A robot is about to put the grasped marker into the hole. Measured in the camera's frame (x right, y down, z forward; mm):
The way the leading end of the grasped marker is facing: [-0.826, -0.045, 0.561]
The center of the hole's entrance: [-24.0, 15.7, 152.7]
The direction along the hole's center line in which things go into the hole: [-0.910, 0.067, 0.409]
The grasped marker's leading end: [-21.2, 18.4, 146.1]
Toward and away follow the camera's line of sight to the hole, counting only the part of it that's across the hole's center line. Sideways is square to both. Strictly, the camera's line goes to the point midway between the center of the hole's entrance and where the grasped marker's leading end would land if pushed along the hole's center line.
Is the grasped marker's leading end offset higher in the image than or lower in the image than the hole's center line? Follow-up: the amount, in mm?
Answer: lower, 3.4 mm

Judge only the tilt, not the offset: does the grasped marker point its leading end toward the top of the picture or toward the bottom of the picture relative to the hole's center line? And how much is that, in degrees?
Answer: up, 7°

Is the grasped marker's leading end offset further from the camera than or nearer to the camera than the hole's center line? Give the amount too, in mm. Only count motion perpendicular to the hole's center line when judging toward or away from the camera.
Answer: nearer, 4.6 mm

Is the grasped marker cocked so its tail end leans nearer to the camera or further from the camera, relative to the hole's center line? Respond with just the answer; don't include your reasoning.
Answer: nearer
